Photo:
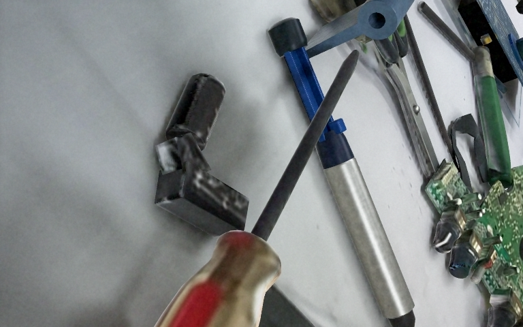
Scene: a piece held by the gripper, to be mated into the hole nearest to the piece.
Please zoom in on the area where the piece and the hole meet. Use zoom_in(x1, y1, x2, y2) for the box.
zoom_in(320, 0, 420, 100)
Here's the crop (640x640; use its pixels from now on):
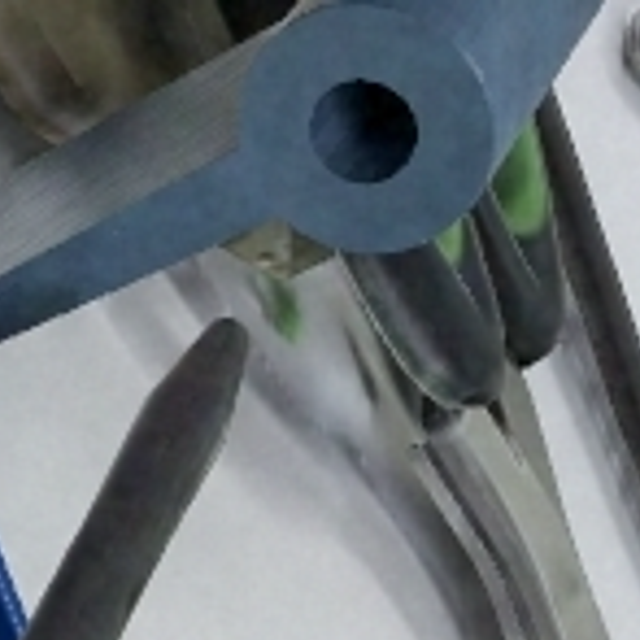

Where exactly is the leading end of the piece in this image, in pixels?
(229, 336)

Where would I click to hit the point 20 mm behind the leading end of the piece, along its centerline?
(148, 479)

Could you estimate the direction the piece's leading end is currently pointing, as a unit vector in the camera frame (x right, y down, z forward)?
[0.39, -0.63, 0.67]

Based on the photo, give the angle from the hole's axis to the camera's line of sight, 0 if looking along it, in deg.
27

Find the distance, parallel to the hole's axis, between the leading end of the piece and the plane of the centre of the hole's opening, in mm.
18.2 mm

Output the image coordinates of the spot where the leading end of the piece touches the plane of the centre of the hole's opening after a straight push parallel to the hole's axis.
(301, 236)

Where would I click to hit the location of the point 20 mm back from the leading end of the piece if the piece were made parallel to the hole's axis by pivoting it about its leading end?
(141, 458)

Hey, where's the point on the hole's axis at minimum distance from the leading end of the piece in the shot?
(292, 229)

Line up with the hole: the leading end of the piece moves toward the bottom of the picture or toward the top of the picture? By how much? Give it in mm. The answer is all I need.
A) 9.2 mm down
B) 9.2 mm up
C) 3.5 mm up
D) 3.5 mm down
B

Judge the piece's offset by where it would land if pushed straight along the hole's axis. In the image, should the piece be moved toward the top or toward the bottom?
Top

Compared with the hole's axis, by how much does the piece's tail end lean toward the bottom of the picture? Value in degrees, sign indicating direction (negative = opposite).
+4

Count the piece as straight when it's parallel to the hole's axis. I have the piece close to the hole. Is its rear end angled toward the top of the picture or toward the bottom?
Bottom

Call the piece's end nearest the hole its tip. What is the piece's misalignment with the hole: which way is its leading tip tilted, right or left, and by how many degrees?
Left, 2 degrees

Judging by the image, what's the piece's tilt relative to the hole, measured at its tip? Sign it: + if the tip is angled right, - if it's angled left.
-2°

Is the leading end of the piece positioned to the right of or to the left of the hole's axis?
Left
